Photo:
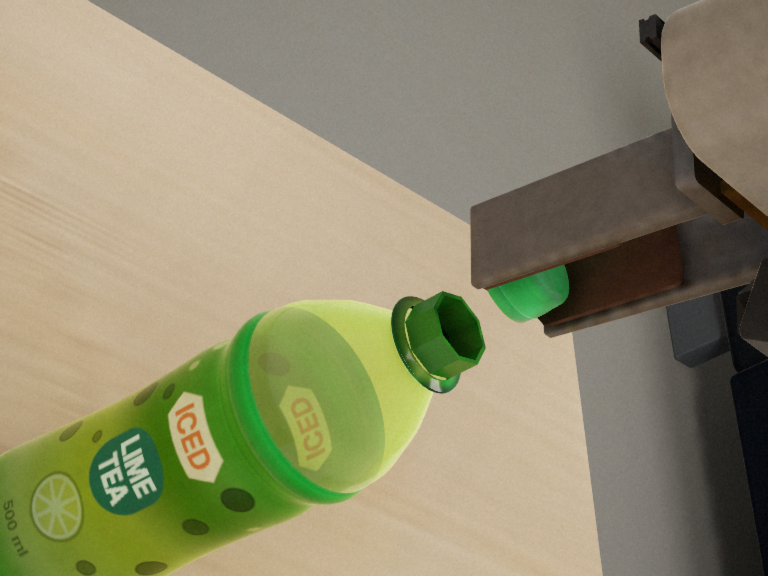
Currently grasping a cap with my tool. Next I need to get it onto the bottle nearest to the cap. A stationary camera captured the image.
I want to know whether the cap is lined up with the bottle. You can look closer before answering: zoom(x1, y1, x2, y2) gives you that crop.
zoom(400, 230, 600, 430)
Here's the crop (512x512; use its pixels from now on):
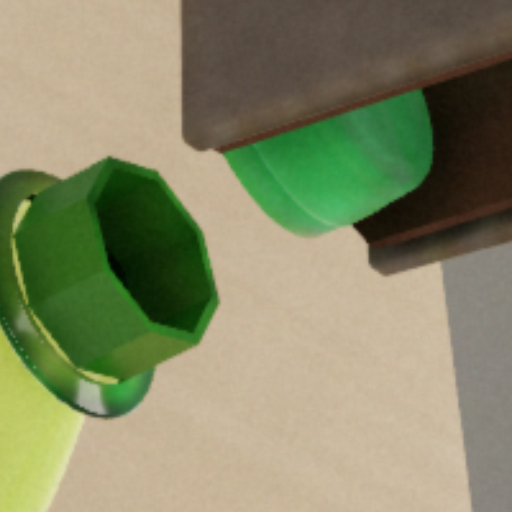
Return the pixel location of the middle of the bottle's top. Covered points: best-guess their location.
(153, 249)
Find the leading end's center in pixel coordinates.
(262, 127)
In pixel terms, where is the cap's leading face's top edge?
(204, 18)
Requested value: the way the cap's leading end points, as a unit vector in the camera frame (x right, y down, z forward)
[-0.80, 0.43, 0.42]
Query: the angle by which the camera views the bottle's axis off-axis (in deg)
59 degrees
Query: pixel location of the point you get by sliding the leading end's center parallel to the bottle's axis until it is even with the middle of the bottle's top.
(145, 187)
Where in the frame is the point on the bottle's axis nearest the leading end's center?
(271, 190)
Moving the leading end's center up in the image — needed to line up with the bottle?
No
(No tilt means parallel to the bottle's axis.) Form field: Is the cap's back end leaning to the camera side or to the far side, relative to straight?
The back end leans 7° to the far side.
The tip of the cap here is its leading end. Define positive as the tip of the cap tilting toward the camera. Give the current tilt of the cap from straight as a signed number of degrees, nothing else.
7
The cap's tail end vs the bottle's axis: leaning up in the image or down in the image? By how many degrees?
Up, 1 degree
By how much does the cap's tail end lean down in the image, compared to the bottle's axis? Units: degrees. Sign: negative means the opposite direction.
-1
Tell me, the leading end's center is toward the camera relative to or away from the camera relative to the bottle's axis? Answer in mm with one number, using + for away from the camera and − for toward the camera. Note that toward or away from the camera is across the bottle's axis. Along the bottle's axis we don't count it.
4.9
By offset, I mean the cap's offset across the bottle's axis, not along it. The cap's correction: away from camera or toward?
Toward the camera.
